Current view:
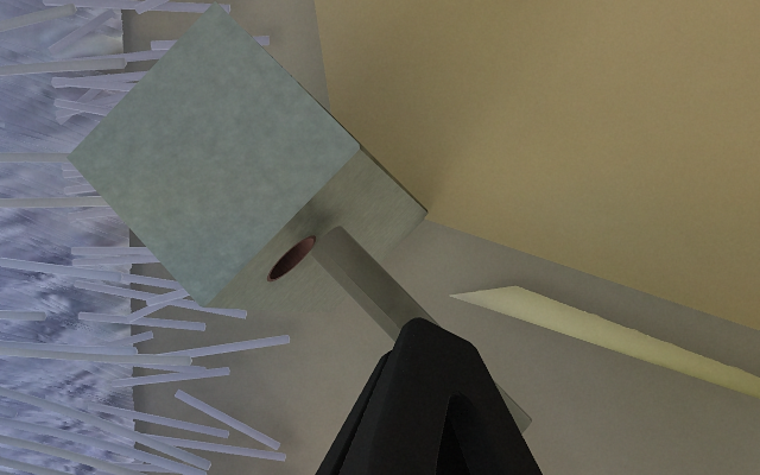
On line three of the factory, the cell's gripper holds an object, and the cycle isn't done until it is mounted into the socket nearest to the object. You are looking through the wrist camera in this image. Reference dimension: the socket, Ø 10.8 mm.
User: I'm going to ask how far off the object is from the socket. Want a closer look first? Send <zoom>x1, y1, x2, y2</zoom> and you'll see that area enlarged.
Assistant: <zoom>240, 150, 450, 360</zoom>
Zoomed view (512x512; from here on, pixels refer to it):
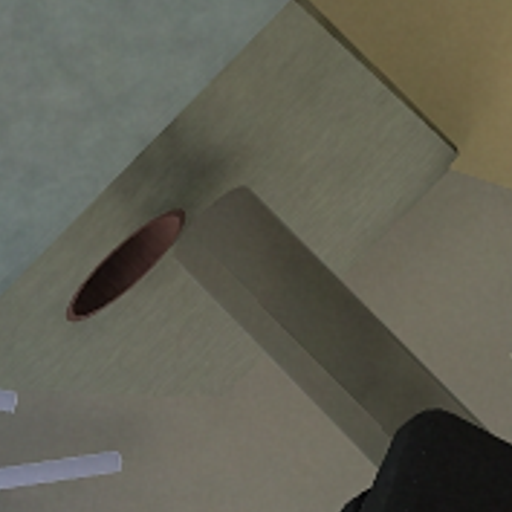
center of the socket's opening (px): [126, 266]
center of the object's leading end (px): [208, 220]
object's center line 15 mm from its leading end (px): [344, 358]
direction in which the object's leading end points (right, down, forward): [-0.70, -0.70, 0.18]
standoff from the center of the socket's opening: 2.0 mm
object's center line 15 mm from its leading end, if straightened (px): [342, 359]
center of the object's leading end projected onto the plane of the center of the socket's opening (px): [191, 202]
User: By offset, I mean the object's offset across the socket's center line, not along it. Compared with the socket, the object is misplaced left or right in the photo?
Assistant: Right
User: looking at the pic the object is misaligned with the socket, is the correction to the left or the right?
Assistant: to the left
